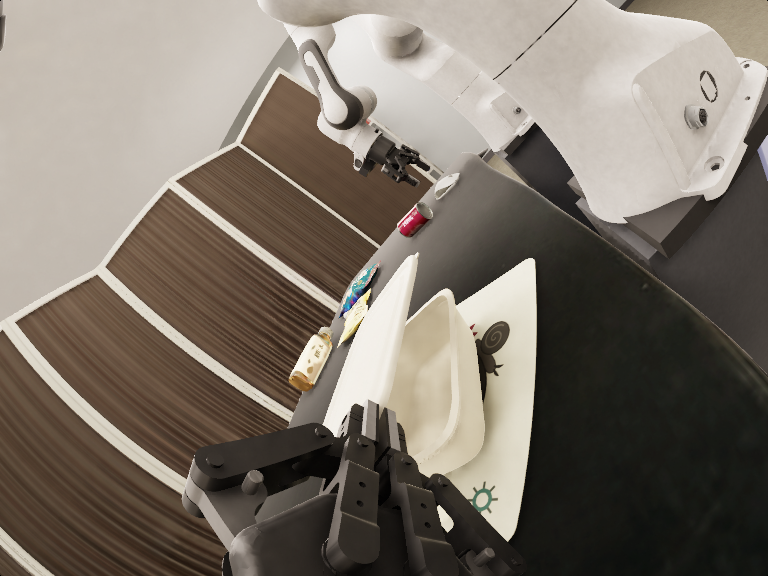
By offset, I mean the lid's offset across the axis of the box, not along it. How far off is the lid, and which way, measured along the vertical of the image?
2.1 mm toward the bottom
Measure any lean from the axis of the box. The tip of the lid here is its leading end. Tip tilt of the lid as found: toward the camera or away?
As found, the tip is tilted 4.6° toward the camera.
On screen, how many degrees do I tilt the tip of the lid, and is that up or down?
6.6°, down
